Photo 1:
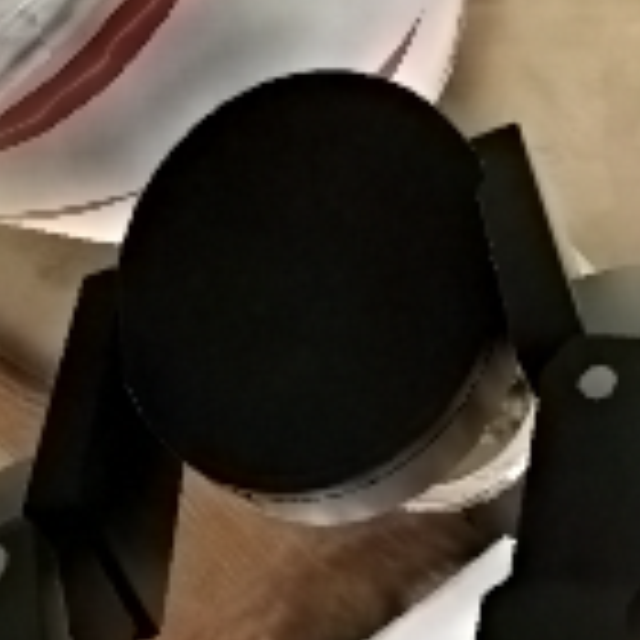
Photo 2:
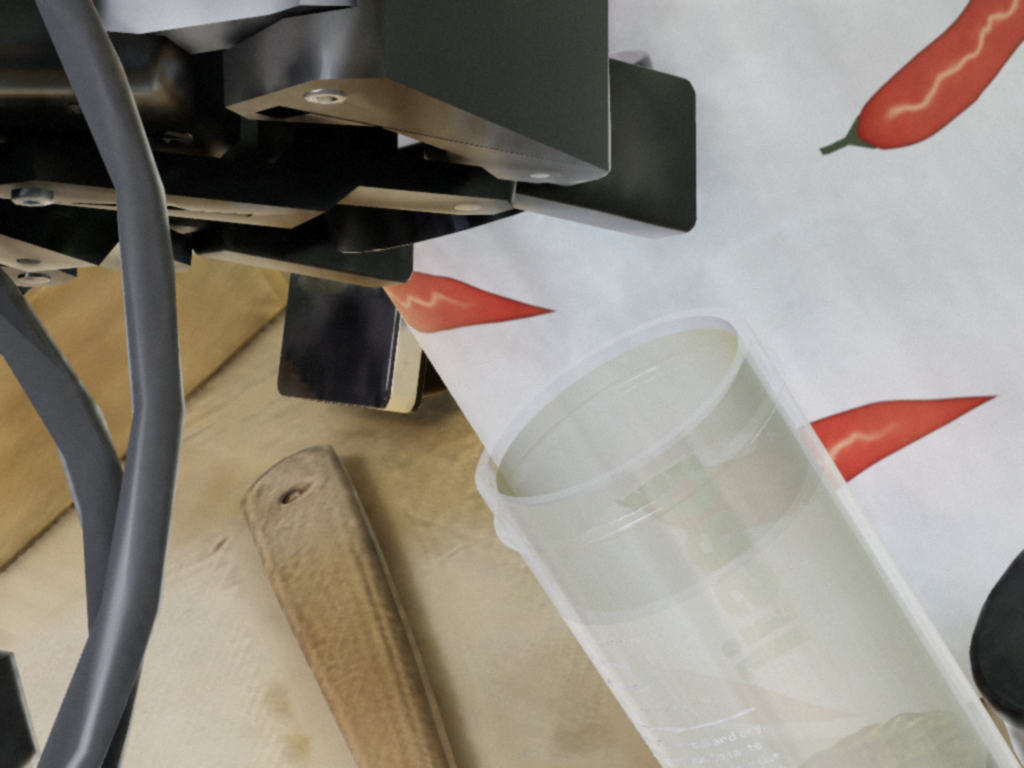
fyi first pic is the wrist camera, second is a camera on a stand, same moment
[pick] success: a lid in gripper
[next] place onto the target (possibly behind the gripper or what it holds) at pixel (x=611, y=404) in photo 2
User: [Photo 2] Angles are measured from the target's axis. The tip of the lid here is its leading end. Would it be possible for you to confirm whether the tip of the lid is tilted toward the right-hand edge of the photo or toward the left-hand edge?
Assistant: It is tilted toward the left-hand edge.
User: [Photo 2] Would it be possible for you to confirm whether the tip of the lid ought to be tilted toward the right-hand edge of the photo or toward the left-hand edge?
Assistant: It ought to be tilted toward the right-hand edge.
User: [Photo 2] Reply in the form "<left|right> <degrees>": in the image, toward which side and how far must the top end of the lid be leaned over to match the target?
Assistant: left 14
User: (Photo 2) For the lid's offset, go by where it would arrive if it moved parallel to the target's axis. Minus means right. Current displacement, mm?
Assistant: -3.7 mm
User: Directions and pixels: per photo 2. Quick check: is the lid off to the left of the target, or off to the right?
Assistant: It's off to the right.
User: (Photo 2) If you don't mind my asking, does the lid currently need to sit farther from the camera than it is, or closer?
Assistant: closer
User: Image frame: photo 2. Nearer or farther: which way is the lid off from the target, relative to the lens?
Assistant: Farther
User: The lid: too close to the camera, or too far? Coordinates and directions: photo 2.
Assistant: Too far
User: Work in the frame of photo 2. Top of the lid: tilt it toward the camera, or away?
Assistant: Toward
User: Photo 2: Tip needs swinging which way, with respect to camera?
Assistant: Away from the camera.
